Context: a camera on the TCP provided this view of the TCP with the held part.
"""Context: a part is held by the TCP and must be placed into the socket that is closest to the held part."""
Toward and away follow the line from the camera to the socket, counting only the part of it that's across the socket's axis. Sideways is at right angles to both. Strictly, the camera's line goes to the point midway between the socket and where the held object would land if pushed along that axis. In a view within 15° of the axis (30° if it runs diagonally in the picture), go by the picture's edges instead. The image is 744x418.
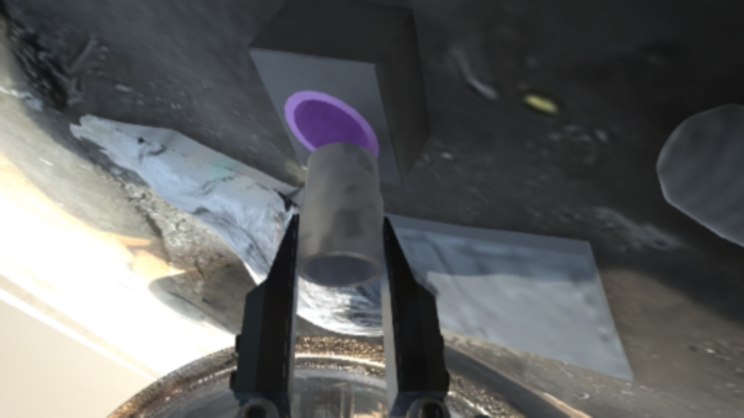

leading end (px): (342, 164)
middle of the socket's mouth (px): (331, 132)
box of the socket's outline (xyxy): [293, 99, 369, 161]
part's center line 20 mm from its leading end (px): (341, 214)
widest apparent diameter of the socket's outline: 85 px
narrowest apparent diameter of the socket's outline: 47 px
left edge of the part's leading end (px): (309, 155)
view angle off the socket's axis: 56 degrees
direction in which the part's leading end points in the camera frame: [-0.01, -0.85, 0.52]
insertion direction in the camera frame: [0.42, -0.77, 0.48]
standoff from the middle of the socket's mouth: 13.0 mm
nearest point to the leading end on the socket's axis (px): (314, 158)
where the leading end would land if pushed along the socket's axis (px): (359, 137)
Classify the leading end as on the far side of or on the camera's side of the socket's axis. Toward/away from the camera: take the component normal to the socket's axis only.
camera's side
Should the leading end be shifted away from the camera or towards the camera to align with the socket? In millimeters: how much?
7.0 mm away
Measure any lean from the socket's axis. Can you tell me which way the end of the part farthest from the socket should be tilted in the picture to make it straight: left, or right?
Left
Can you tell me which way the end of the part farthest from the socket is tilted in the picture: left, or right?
Right
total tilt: 25 degrees
